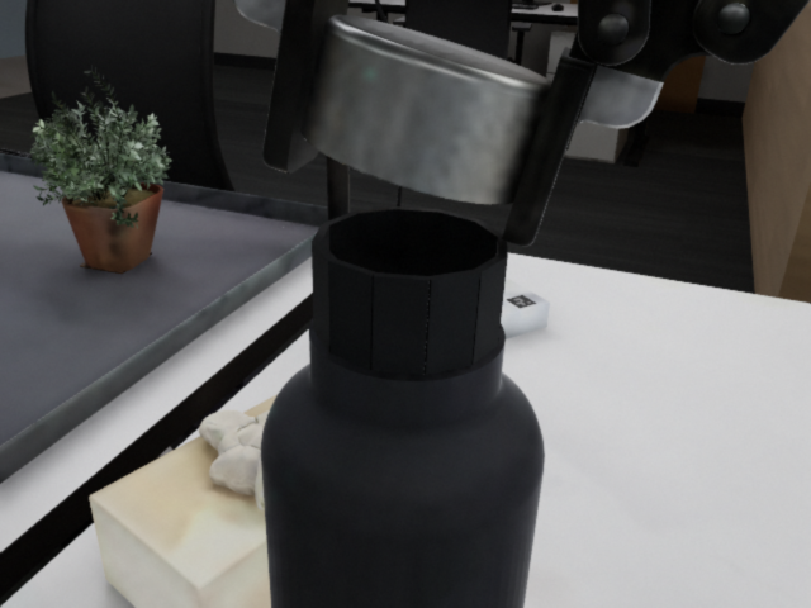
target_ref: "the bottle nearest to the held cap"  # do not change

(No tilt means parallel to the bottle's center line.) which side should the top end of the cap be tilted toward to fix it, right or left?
left
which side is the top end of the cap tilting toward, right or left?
right
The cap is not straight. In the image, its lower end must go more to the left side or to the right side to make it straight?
right
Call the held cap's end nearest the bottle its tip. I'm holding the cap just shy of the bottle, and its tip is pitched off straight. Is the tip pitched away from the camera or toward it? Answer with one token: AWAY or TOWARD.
TOWARD
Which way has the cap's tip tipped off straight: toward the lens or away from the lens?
Toward the lens, by 2°.
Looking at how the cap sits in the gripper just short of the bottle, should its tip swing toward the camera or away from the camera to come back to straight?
Its tip should swing 2° away from the camera.
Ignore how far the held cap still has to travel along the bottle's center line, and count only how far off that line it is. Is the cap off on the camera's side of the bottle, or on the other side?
the other side
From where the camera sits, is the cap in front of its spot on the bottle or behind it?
behind
